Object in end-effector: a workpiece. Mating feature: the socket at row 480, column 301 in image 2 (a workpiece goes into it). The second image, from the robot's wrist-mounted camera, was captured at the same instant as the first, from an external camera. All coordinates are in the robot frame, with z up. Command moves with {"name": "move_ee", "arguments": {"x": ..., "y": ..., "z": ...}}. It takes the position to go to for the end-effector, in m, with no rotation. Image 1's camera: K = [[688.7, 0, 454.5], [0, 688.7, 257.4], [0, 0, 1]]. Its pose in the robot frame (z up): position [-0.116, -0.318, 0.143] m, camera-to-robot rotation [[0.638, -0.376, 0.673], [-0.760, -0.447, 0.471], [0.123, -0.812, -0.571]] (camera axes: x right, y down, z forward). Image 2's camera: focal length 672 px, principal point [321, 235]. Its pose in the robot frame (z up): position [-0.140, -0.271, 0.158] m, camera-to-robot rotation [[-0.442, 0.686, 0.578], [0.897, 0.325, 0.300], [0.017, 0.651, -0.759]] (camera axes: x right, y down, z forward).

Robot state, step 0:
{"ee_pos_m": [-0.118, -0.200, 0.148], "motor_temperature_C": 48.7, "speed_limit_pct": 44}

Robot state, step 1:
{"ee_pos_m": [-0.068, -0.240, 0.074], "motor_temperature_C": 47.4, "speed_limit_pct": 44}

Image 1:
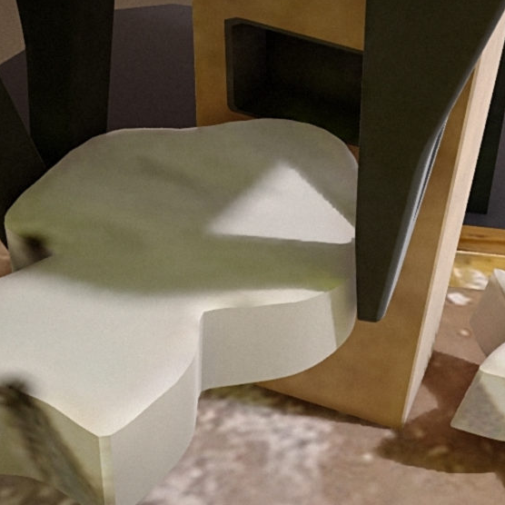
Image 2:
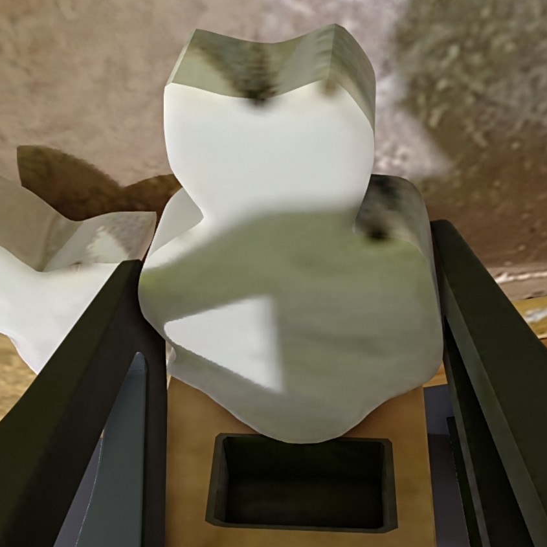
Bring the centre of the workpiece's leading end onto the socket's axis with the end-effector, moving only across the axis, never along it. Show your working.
Now at [-0.068, -0.240, 0.074]
Move by [0.000, 0.001, 0.014]
x: -0.068 + 0.000 = -0.068
y: -0.240 + 0.001 = -0.239
z: 0.074 + 0.014 = 0.088
Answer: {"name": "move_ee", "arguments": {"x": -0.068, "y": -0.239, "z": 0.088}}

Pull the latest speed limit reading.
44%

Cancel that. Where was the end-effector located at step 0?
[-0.118, -0.200, 0.148]

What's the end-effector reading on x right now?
-0.068
